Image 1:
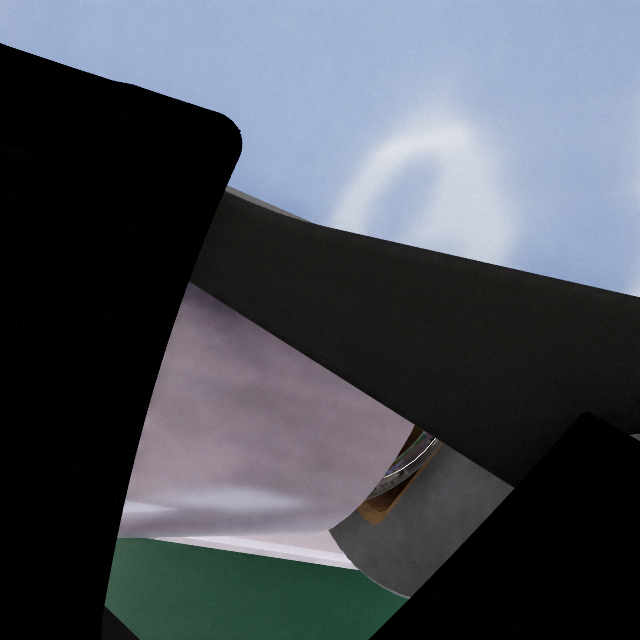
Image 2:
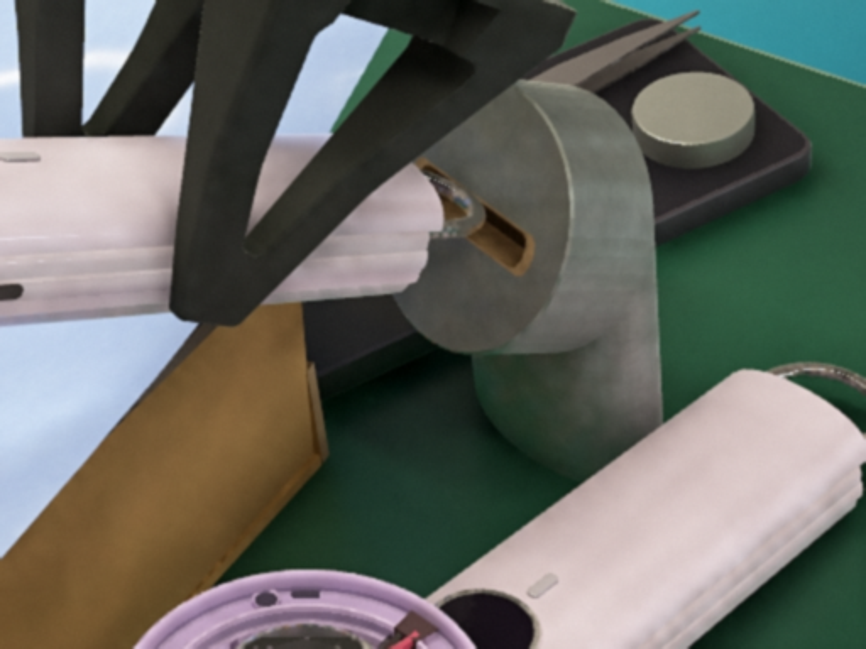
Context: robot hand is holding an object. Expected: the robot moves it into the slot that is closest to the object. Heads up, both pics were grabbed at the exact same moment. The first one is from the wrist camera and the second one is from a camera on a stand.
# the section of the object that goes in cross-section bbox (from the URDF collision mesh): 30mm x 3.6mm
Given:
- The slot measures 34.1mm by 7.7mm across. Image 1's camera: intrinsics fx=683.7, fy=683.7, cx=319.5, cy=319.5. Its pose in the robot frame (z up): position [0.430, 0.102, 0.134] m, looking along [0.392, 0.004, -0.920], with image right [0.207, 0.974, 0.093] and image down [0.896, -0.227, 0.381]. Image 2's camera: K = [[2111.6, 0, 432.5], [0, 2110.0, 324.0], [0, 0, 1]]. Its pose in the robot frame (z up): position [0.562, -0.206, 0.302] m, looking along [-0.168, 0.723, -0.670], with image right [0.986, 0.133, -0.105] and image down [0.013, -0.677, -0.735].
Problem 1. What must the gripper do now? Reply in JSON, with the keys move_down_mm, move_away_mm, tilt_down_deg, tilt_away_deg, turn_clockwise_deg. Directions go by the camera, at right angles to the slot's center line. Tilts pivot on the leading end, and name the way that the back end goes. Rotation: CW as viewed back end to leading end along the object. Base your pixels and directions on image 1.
{"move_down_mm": -0.3, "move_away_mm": 4.1, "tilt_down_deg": 0, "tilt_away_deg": -4, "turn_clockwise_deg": 2}
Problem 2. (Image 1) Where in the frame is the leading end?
x=440, y=435
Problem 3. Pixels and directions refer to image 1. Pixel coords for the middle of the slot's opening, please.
x=422, y=431
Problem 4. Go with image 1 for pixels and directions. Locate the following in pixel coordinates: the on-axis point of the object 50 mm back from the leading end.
x=193, y=400
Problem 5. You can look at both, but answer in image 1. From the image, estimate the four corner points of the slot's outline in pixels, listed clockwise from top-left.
x=466, y=341, x=497, y=369, x=380, y=518, x=355, y=486
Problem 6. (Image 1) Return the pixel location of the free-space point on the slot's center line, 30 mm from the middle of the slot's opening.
x=305, y=416
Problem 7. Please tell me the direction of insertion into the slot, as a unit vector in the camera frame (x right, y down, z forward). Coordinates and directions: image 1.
[0.66, 0.19, 0.73]
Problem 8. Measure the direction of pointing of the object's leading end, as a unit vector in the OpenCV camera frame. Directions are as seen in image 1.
[0.71, 0.20, 0.68]
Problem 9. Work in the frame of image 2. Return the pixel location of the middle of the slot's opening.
x=468, y=215
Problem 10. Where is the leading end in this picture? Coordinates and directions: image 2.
x=465, y=195
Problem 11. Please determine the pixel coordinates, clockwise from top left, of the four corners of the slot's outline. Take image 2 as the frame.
x=423, y=160, x=529, y=237, x=515, y=272, x=411, y=194
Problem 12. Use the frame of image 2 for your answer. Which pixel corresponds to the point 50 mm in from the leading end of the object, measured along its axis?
x=273, y=203
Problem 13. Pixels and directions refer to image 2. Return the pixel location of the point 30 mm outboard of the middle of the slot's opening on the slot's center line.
x=357, y=210
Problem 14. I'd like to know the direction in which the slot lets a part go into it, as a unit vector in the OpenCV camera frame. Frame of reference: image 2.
[0.72, -0.01, 0.69]
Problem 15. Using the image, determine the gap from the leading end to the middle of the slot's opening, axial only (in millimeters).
0.6 mm
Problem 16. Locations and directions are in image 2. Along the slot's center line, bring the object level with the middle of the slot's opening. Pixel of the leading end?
x=468, y=195
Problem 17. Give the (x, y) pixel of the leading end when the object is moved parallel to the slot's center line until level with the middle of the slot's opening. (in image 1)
x=442, y=435
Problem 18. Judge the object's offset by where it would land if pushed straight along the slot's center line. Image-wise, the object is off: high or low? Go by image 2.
High
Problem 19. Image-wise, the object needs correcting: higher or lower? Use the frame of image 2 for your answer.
Lower
